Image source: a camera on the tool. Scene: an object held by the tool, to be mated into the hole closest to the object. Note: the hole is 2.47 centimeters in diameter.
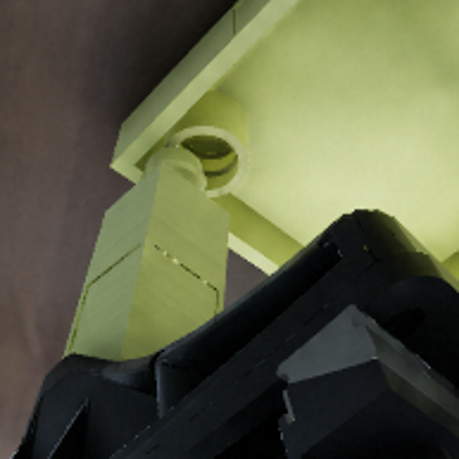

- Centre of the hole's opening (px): (204, 163)
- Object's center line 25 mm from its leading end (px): (166, 211)
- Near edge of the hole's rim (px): (208, 134)
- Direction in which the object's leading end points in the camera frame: [0.13, -0.59, 0.80]
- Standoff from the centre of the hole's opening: 1.1 mm
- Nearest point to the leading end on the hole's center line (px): (204, 164)
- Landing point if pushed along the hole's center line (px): (174, 167)
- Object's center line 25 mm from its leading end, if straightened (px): (168, 212)
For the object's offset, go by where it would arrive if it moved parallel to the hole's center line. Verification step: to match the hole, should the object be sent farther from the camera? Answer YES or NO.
NO
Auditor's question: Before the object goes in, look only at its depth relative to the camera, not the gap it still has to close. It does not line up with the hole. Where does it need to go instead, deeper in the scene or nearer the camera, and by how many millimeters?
Nearer the camera, 3.3 mm
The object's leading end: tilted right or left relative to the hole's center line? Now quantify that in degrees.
1° right
